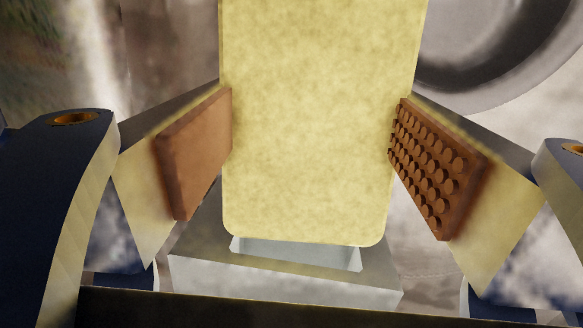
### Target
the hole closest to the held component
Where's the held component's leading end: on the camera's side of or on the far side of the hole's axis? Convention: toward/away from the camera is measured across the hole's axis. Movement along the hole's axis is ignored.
camera's side
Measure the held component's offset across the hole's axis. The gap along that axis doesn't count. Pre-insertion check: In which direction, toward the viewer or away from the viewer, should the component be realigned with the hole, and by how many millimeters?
Away from the viewer, 12 mm
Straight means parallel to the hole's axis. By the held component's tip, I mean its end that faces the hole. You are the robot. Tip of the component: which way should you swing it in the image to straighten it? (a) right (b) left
b
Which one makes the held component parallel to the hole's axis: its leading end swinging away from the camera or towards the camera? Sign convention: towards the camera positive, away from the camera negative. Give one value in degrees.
-12
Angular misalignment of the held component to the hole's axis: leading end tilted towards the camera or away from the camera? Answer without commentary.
towards
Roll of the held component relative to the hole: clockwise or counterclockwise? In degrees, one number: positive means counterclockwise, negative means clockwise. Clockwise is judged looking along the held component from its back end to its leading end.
+2
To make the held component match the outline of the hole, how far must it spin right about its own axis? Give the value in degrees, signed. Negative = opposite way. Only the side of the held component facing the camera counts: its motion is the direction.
-2
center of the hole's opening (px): [296, 243]
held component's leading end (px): [301, 230]
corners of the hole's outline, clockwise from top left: [240, 218], [356, 236], [363, 273], [227, 251]
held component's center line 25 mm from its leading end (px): [306, 174]
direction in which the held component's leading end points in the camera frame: [-0.06, 0.96, 0.29]
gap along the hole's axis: 21 mm
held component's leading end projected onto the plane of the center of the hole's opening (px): [295, 262]
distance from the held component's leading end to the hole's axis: 12 mm
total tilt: 13°
